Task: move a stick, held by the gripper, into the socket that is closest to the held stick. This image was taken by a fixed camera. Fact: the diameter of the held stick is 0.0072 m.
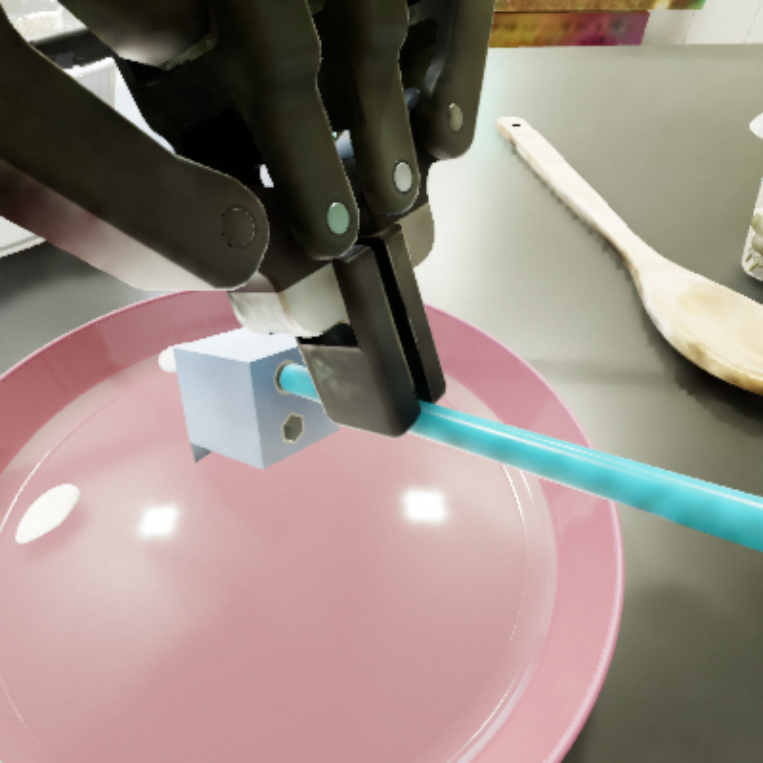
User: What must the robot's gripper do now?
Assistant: Swing the stick's back end 4° toward the top of the picture, pivoting on its leading end. Move the stick 3.0 mm to the far side. Then guide it straight in.
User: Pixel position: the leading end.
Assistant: (288,377)
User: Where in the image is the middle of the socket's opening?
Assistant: (287,377)
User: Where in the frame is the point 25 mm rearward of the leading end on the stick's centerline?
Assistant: (362,400)
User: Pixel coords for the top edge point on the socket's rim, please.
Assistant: (290,362)
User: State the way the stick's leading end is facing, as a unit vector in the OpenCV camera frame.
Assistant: [-0.72, -0.22, 0.66]
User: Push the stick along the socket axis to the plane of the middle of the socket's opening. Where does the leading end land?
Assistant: (279,375)
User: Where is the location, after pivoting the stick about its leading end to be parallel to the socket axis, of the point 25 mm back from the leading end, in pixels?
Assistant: (365,392)
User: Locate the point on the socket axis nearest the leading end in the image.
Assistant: (297,379)
